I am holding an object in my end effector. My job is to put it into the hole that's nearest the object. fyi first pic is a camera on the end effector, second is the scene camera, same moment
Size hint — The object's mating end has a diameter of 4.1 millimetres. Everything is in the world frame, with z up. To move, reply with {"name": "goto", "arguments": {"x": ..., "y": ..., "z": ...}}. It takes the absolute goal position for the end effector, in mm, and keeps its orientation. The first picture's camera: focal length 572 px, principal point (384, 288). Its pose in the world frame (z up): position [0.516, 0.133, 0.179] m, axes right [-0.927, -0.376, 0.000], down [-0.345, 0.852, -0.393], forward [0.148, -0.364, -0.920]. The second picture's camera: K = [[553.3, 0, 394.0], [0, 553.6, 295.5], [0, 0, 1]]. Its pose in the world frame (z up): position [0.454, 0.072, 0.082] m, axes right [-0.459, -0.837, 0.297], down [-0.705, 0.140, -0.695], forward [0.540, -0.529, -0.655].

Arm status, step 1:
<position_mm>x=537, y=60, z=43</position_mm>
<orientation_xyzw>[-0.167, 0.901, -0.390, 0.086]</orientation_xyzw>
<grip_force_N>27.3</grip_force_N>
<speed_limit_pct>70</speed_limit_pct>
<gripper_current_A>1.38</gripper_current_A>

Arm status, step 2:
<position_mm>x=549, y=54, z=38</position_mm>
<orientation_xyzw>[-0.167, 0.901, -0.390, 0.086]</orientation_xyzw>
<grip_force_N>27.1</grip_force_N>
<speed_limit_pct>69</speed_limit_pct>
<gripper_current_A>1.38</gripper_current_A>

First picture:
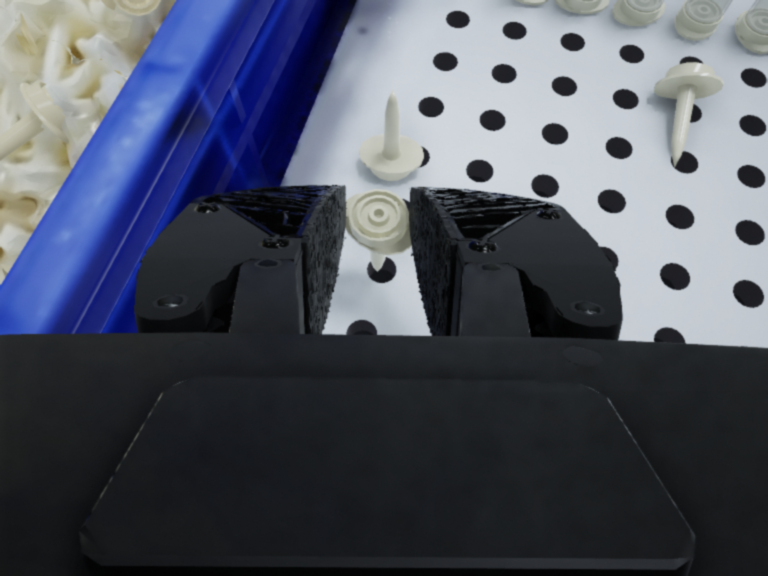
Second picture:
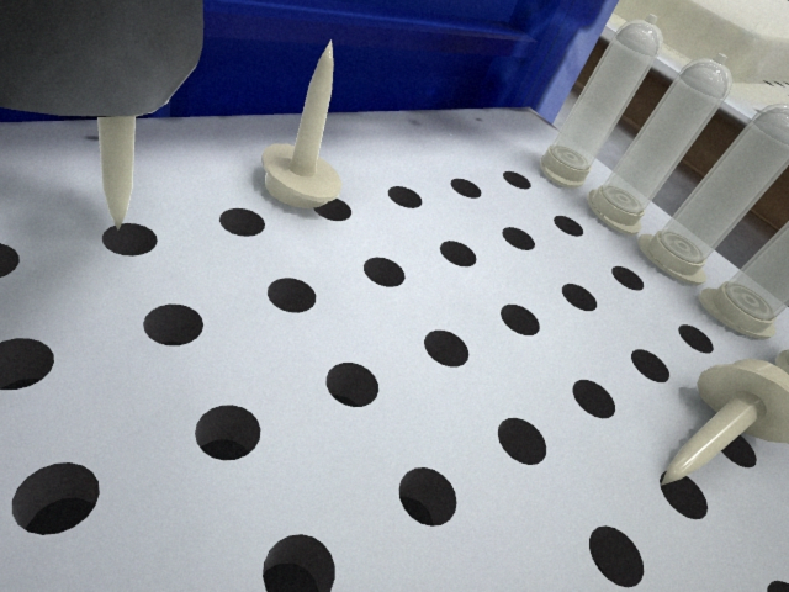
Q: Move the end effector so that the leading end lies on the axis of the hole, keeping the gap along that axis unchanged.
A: {"name": "goto", "arguments": {"x": 548, "y": 52, "z": 38}}
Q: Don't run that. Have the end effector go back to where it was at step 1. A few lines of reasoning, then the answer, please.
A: Now at x=549, y=54, z=38
Move by x=-12, y=6, z=5
x: 549 - 12 = 537
y: 54 + 6 = 60
z: 38 + 5 = 43
Answer: {"name": "goto", "arguments": {"x": 537, "y": 60, "z": 43}}
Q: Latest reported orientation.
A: [-0.167, 0.901, -0.390, 0.086]
